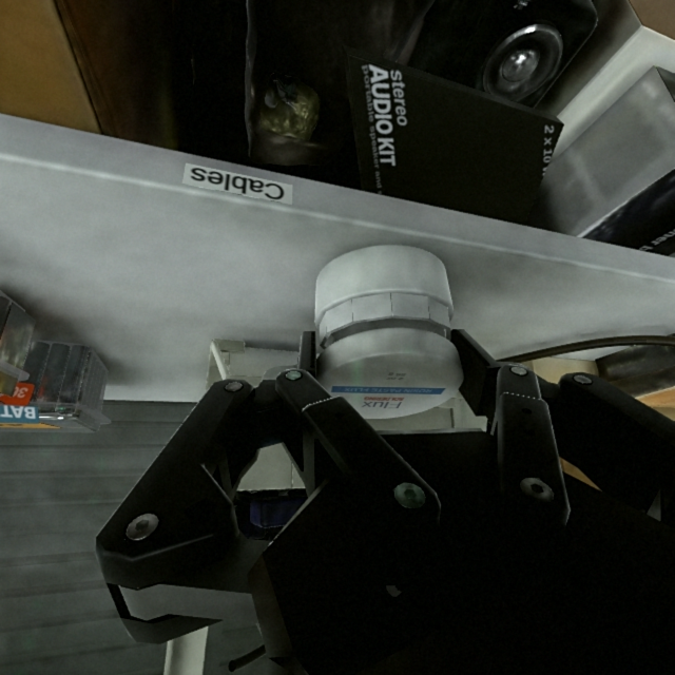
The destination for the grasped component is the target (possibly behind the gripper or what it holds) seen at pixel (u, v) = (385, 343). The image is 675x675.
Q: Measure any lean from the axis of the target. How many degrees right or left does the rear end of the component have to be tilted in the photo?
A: 3° left.
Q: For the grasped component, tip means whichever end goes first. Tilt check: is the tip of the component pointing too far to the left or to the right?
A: left
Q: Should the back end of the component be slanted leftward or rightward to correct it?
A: It should be slanted leftward.
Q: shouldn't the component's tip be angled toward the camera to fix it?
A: yes
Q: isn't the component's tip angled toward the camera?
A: no
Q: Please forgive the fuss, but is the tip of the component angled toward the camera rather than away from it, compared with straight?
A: No
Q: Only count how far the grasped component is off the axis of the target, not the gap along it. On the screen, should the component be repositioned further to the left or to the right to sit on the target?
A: It should be repositioned further to the right.
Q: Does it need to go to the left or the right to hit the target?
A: right
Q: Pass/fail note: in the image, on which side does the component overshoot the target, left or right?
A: Left
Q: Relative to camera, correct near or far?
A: Near
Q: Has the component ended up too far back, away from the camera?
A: Yes
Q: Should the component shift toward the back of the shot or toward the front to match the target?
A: Toward the front
